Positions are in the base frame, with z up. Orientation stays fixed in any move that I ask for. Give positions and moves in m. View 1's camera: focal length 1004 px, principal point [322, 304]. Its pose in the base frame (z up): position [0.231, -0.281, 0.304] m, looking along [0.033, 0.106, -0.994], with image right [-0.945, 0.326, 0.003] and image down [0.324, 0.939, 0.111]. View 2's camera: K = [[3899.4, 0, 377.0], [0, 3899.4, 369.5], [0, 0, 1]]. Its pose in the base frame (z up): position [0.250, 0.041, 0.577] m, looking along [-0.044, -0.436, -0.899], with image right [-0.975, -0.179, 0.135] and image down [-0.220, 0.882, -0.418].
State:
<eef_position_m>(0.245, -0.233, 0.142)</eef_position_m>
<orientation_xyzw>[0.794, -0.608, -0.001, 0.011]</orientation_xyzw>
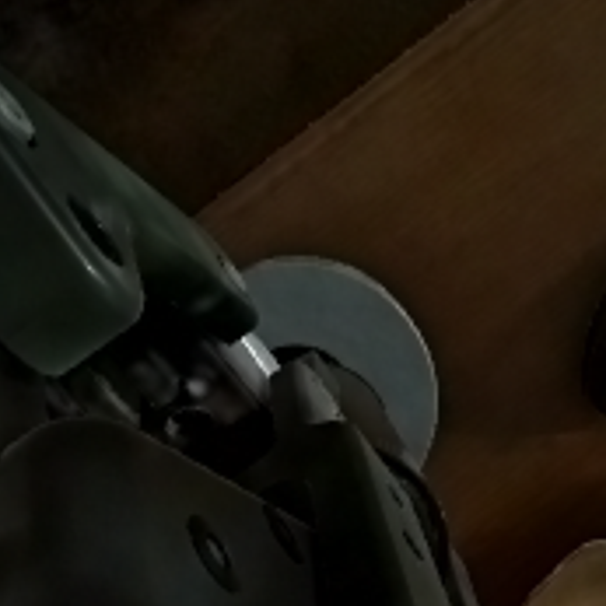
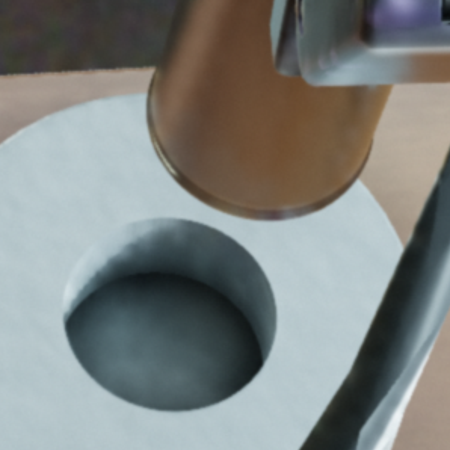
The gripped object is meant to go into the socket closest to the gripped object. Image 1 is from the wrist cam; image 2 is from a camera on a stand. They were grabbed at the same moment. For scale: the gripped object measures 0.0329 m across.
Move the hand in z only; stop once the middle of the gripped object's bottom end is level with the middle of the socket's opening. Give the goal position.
(0.245, -0.233, 0.082)
